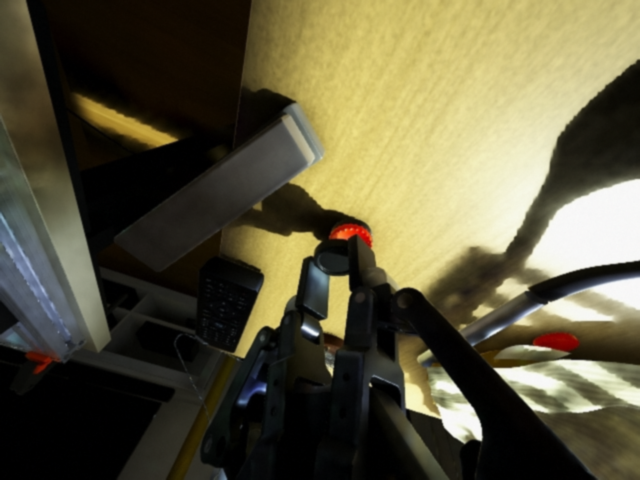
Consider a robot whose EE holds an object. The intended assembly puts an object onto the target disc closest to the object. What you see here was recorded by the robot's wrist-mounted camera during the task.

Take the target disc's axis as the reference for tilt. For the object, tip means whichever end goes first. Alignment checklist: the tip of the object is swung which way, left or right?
left
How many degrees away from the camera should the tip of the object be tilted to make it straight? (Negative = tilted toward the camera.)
8°
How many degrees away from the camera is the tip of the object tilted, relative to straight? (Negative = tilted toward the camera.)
-8°
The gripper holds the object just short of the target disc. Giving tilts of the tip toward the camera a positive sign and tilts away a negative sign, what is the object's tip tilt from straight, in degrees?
+8°
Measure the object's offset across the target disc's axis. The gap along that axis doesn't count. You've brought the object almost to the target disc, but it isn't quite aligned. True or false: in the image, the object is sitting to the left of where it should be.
True
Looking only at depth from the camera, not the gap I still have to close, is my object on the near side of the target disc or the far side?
It's on the near side.
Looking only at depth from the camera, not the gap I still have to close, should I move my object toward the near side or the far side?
Toward the far side.
